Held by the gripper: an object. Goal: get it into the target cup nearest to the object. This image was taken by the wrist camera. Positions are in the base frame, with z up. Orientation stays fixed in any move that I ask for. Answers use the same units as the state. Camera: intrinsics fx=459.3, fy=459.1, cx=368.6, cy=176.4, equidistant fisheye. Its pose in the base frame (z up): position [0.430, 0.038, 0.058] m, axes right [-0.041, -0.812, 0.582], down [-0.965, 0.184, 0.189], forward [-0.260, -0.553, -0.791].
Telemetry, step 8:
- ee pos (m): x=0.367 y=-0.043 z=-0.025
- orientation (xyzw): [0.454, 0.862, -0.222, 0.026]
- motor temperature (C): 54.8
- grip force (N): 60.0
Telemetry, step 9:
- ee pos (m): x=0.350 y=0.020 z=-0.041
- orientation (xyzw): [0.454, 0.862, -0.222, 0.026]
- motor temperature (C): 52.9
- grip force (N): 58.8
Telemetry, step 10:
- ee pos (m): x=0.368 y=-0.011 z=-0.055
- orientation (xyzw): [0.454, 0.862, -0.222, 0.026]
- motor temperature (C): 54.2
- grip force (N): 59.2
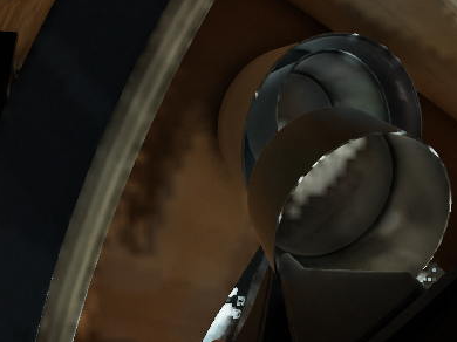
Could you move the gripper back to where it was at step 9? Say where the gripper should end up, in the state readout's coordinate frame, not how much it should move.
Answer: x=0.350 y=0.020 z=-0.041
